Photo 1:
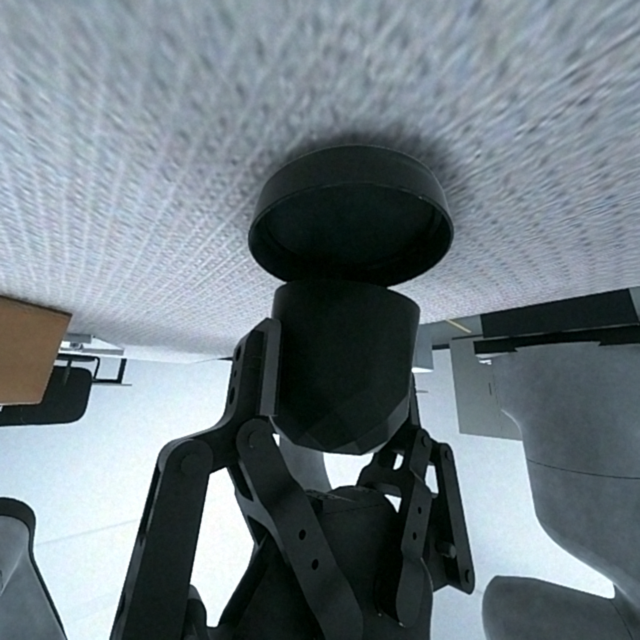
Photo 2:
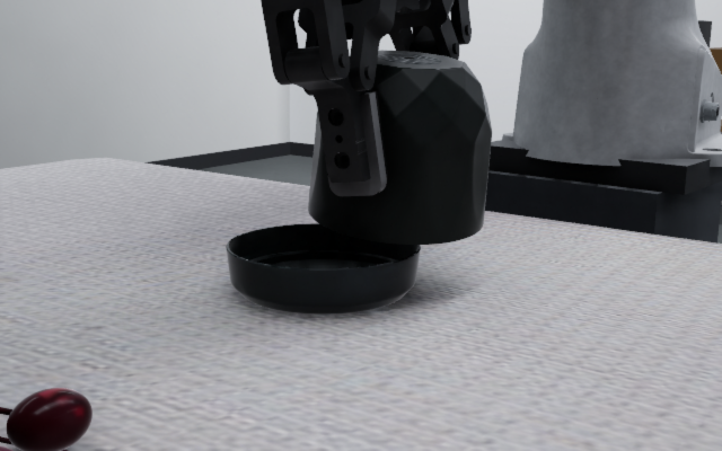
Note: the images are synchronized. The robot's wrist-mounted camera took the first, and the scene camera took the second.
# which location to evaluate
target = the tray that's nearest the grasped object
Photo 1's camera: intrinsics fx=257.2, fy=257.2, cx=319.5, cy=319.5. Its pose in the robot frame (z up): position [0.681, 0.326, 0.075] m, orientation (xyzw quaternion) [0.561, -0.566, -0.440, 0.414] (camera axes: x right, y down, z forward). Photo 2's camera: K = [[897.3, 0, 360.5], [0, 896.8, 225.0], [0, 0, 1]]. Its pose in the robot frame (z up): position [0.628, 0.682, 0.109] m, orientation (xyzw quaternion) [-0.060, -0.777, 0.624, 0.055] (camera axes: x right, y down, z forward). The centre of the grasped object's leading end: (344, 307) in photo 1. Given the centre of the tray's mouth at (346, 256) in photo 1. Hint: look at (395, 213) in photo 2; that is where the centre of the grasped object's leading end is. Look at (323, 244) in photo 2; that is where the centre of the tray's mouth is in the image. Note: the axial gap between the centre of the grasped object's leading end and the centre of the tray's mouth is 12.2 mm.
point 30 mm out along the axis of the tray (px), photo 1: (347, 325)
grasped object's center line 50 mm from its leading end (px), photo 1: (331, 406)
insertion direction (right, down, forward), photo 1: [0.02, -0.96, 0.27]
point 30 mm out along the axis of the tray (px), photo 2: (323, 173)
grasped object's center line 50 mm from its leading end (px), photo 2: (405, 97)
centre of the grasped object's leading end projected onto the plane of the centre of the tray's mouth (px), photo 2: (395, 241)
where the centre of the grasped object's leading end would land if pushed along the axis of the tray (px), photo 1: (344, 285)
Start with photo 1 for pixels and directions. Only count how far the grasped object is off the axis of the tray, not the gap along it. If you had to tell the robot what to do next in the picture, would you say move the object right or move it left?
I'd say move it right.
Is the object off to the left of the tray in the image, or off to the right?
It's off to the left.
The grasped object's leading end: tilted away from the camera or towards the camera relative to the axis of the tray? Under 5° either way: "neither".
neither
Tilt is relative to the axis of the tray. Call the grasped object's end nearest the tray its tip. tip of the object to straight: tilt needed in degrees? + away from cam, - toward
+2°
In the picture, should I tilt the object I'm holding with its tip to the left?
Yes
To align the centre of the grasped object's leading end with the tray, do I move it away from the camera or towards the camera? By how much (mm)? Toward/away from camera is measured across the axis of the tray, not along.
towards, 30.8 mm
